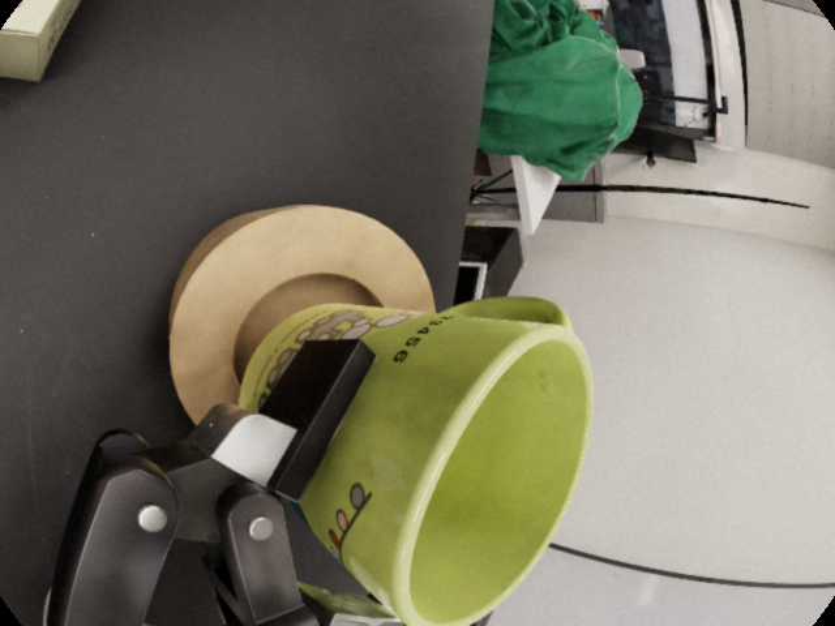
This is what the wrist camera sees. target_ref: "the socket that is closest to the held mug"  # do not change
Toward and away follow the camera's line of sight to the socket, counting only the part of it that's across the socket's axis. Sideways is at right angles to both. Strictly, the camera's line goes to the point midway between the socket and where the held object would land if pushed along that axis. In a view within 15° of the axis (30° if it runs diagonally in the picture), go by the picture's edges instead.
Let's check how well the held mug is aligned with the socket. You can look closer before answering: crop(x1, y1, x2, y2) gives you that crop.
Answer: crop(100, 136, 590, 626)
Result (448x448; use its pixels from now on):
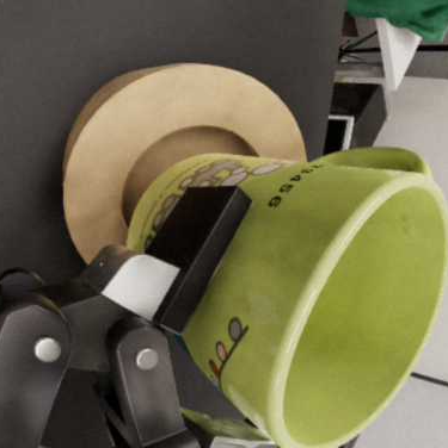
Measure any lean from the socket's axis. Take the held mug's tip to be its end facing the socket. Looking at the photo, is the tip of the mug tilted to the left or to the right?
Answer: To the left.
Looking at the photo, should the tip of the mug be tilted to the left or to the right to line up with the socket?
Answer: To the right.
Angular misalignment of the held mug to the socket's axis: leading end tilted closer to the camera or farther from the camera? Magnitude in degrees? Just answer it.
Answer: Farther, 7°
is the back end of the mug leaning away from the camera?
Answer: no
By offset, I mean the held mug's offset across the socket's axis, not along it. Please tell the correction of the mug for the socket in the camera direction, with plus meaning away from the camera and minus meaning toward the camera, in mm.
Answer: -2.6 mm
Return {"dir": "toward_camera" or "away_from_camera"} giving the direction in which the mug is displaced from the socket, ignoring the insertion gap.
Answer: {"dir": "away_from_camera"}
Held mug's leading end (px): [211, 241]
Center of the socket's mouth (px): [198, 201]
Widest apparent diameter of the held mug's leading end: 171 px
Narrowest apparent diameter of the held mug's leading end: 146 px
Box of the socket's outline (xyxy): [121, 125, 266, 265]
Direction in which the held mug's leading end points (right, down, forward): [-0.68, -0.08, 0.73]
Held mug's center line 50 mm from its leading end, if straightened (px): [263, 311]
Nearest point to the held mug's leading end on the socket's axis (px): [220, 230]
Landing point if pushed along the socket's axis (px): [191, 211]
